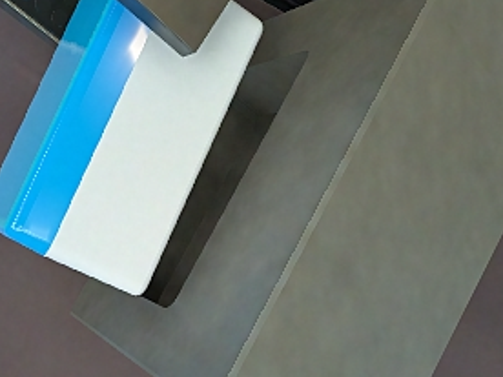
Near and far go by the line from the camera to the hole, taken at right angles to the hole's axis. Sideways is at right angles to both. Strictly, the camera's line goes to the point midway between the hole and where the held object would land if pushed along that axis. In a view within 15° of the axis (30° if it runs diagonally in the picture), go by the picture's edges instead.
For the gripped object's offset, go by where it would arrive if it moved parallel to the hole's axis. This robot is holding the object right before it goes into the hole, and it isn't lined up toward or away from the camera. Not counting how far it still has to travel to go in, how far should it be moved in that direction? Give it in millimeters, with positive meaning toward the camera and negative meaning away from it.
-1.5 mm
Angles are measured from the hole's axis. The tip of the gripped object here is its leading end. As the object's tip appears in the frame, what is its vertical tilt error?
Tip tilted up
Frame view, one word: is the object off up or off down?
down
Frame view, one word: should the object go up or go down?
up
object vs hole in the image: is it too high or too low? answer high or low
low
